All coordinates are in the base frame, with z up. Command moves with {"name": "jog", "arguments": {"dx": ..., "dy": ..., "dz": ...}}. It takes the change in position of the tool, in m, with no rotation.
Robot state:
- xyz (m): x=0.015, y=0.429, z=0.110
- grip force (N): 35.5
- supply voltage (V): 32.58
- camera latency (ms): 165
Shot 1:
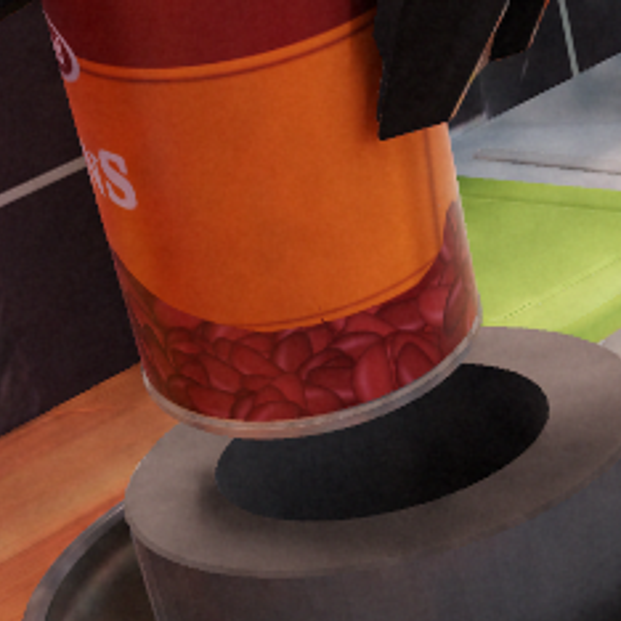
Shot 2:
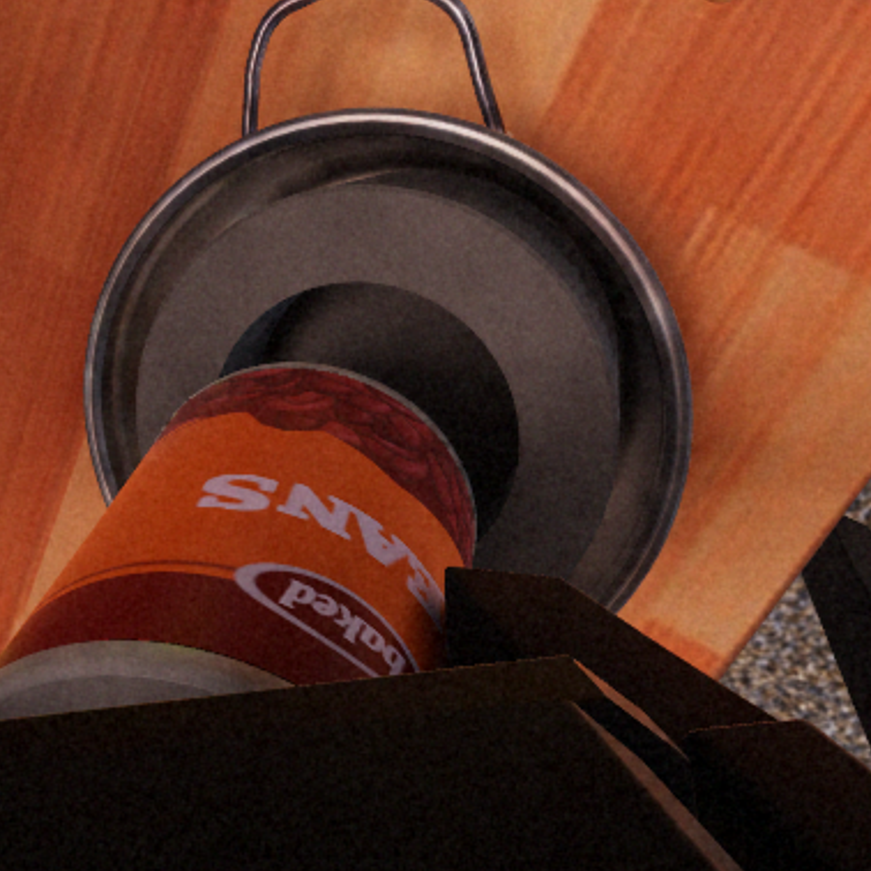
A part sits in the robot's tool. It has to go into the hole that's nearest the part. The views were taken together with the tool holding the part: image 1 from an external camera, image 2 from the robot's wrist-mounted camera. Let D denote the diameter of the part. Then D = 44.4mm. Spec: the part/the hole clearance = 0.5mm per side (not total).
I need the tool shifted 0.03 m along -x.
{"name": "jog", "arguments": {"dx": -0.030, "dy": 0.000, "dz": 0.000}}
